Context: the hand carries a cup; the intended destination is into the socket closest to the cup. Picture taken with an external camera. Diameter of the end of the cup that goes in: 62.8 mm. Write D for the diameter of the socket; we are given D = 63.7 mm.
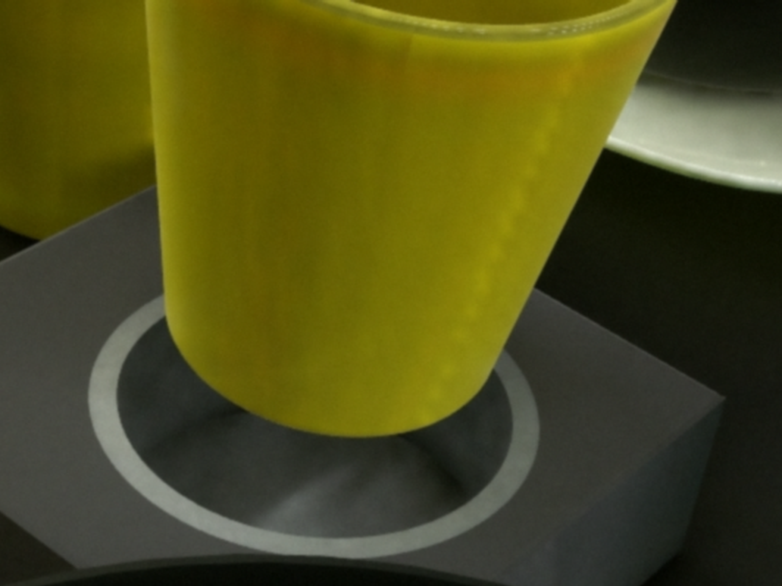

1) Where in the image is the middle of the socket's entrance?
[317, 400]

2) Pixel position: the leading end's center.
[331, 326]

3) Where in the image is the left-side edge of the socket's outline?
[118, 376]

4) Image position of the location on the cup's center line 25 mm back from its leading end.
[355, 206]

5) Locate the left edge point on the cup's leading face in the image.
[166, 298]

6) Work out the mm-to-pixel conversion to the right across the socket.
6.2

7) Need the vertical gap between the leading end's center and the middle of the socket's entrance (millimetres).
3.9 mm

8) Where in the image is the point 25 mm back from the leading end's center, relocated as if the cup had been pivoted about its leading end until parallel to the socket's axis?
[347, 200]

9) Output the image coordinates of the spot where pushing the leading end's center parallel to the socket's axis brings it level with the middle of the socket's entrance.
[329, 344]

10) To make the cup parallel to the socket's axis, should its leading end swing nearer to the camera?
yes

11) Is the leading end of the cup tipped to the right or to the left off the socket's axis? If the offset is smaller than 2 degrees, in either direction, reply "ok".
left

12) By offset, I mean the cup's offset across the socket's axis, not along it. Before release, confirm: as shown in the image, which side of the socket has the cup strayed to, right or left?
Right

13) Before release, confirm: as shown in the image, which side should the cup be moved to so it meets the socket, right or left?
Left

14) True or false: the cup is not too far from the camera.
False
